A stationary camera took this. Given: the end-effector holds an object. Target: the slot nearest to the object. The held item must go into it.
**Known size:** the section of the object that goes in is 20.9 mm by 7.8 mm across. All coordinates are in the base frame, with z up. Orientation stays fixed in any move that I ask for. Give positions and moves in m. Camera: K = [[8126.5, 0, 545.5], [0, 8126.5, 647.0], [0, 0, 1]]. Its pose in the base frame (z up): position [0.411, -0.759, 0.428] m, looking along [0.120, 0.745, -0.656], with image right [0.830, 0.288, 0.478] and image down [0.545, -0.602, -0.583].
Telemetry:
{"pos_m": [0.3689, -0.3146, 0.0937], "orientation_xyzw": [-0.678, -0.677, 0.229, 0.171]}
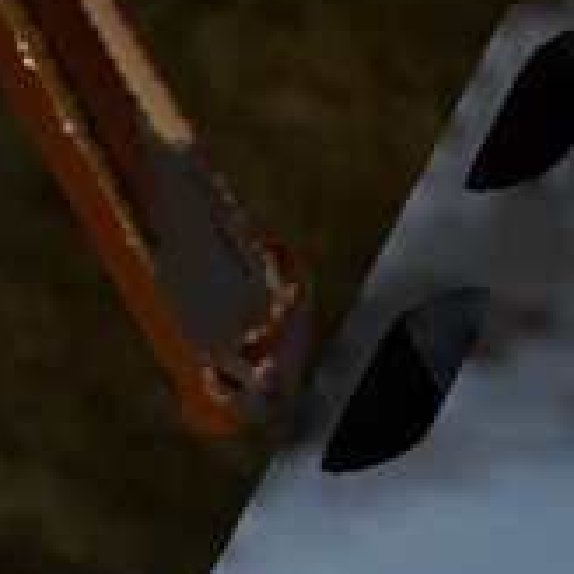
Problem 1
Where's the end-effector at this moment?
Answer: [0.3689, -0.3146, 0.0937]
